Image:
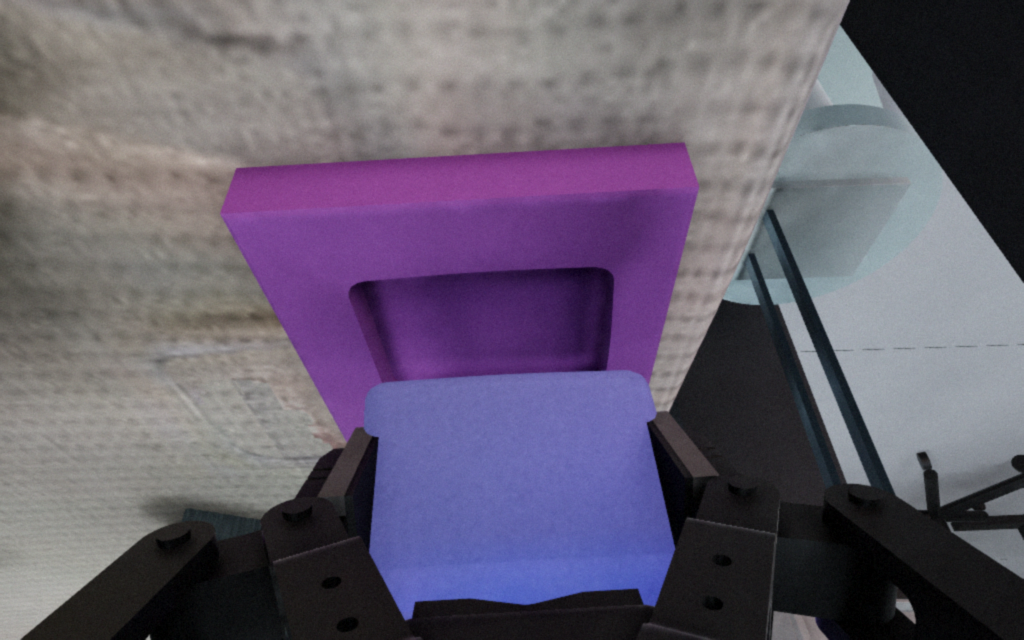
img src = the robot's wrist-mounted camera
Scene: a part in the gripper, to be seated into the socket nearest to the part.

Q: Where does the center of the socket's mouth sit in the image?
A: (491, 351)
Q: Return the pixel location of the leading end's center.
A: (510, 435)
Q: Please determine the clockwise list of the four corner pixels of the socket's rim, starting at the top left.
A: (341, 279), (621, 264), (601, 404), (394, 415)
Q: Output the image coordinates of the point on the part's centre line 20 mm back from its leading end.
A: (513, 503)
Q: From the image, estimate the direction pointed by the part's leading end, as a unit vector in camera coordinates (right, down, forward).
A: [-0.05, -0.79, 0.61]
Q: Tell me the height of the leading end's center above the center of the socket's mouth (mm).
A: 26
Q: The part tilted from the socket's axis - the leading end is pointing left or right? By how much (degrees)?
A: 1 degree left
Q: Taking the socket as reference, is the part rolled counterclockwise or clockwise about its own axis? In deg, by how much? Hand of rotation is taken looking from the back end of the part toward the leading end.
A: 2 degrees clockwise
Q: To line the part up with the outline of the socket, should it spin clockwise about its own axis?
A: no
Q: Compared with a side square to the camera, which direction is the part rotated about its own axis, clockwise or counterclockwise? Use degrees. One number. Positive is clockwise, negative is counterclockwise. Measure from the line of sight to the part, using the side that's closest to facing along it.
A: 1
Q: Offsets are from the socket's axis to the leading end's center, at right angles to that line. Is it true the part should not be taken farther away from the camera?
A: Yes
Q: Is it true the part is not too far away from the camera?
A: No
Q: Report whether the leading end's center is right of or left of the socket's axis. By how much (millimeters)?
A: 5 mm right
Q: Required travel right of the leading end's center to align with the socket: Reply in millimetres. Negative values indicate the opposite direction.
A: -5
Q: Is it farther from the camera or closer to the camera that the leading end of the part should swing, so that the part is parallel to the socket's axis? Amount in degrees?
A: 0 degrees
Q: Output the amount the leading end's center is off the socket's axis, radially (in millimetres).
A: 7
